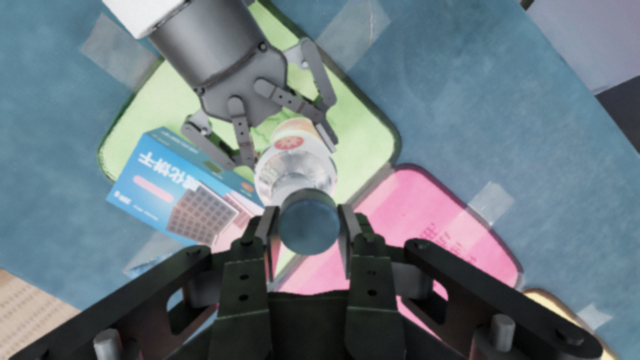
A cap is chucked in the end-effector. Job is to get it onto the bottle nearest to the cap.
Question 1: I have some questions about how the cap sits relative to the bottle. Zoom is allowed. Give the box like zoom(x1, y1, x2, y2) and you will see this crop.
zoom(260, 140, 380, 260)
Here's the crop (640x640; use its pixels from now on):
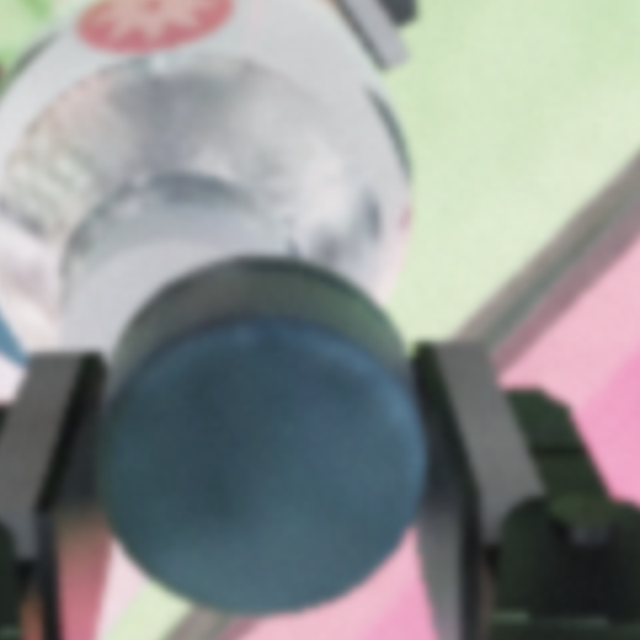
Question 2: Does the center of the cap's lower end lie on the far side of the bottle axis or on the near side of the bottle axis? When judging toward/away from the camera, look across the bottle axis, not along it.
near side
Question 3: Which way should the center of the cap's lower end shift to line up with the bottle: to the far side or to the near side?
far side
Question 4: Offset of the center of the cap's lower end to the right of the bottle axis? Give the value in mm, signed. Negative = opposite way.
9.4
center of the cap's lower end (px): [260, 400]
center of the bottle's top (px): [175, 352]
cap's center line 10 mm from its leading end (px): [261, 442]
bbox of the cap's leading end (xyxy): [104, 252, 416, 539]
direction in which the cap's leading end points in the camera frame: [-0.04, -0.29, 0.95]
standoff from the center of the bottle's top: 21.8 mm
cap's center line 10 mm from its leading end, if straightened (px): [261, 442]
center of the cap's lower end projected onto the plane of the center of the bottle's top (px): [259, 322]
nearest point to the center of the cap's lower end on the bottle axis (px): [166, 433]
